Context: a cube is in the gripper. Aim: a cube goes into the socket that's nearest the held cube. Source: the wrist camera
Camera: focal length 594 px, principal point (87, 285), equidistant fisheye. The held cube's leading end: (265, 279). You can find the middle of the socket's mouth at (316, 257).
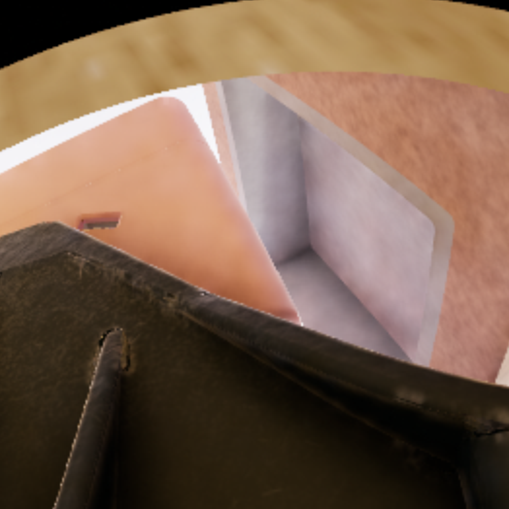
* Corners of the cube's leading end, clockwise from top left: (180, 91), (299, 307), (335, 461), (249, 265)
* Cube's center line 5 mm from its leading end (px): (242, 289)
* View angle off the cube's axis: 86°
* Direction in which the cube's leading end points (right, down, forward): [0.89, -0.39, -0.21]
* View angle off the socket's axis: 69°
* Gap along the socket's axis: 11.3 mm
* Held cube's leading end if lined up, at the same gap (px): (267, 281)
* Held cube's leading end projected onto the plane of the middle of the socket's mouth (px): (313, 255)
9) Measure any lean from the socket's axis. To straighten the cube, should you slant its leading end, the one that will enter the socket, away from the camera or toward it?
away
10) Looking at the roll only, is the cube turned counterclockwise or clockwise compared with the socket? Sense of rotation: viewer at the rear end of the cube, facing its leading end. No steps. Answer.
Clockwise
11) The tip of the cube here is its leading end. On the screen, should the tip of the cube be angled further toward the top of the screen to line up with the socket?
Yes
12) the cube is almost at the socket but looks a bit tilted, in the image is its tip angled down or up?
its tip is angled down.
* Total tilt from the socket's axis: 12°
